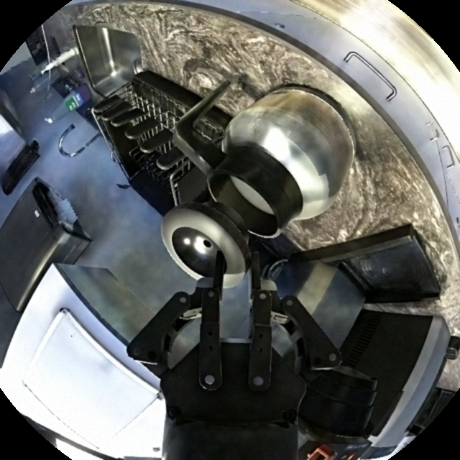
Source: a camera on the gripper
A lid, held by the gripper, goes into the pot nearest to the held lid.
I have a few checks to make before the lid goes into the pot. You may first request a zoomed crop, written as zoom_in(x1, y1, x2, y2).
zoom_in(170, 150, 300, 280)
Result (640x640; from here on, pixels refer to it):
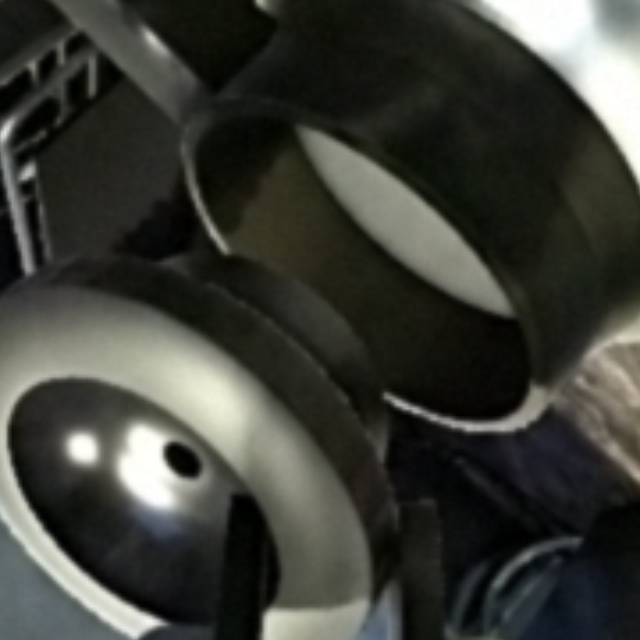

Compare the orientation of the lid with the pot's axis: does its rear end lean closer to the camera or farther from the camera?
Closer

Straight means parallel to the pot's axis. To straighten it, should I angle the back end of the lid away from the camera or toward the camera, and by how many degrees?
Away from the camera, 28 degrees
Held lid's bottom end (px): x=247, y=387
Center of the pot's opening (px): x=352, y=281
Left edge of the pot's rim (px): x=194, y=145
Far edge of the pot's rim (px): x=303, y=335
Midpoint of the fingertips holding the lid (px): x=331, y=530
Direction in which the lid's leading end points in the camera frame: [0.45, -0.55, 0.71]
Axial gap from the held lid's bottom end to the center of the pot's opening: 33.7 mm
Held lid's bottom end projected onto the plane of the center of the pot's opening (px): x=345, y=277
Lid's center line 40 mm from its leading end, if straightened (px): x=120, y=532
